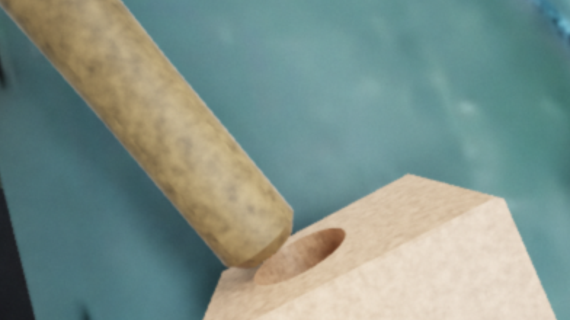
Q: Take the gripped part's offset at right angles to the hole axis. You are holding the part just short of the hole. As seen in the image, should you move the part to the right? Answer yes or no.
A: Yes
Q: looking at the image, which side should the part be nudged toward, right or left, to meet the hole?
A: right
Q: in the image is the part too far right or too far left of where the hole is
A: too far left
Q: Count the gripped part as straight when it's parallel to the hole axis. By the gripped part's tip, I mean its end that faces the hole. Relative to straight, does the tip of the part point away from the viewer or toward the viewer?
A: away
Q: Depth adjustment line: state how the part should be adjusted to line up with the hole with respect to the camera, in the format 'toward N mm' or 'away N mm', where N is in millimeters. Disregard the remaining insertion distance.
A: toward 4.0 mm
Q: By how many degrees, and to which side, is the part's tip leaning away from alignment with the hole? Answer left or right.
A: 10.0 degrees, right
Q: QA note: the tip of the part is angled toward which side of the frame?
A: Right
